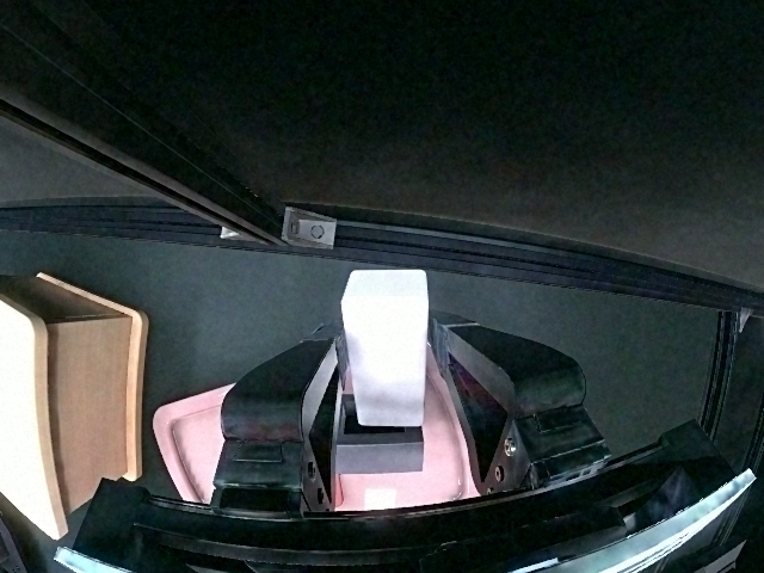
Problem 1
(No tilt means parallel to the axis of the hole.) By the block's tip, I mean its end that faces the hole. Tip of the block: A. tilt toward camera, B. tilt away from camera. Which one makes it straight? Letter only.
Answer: A

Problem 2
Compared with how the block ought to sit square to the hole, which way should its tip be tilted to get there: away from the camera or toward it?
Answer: Toward it

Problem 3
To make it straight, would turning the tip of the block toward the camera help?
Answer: Yes

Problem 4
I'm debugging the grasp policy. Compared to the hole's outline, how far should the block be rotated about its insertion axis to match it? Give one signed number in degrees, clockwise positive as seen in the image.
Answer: -5°

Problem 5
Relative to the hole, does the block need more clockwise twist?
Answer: No.

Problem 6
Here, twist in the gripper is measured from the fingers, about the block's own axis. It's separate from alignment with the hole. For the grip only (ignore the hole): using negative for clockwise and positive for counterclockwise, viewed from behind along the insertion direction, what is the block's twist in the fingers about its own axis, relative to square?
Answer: -8°

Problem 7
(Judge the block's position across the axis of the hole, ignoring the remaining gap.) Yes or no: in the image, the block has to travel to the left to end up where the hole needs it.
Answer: Yes
